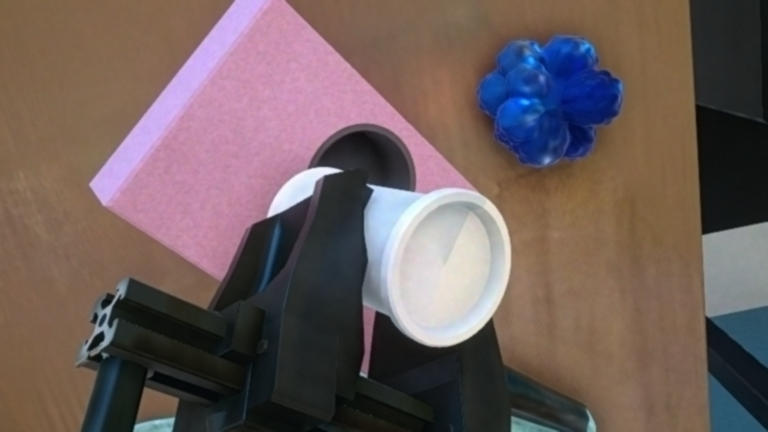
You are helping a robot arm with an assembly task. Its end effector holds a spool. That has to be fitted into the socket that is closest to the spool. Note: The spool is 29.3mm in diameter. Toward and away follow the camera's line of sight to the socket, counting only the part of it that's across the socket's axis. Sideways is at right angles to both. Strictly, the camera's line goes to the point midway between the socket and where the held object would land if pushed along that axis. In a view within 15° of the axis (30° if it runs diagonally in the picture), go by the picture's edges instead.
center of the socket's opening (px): (362, 186)
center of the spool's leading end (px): (320, 228)
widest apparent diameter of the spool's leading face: 122 px
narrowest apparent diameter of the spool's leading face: 105 px
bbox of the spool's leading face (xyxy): [264, 167, 371, 287]
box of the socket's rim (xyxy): [310, 130, 410, 241]
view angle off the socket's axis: 30 deg
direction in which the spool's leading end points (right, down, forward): [-0.57, -0.14, 0.81]
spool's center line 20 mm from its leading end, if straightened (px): (359, 249)
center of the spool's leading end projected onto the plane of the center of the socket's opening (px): (299, 216)
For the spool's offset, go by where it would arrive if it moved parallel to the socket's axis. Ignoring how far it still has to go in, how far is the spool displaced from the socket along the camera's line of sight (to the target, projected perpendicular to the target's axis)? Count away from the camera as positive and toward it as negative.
-13 mm
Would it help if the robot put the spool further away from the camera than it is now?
Yes
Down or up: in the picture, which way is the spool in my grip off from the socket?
down
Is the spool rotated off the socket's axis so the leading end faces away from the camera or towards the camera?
towards
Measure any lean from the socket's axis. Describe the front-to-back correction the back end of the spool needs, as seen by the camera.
Leaning toward the camera
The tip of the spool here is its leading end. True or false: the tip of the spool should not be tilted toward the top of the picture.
False
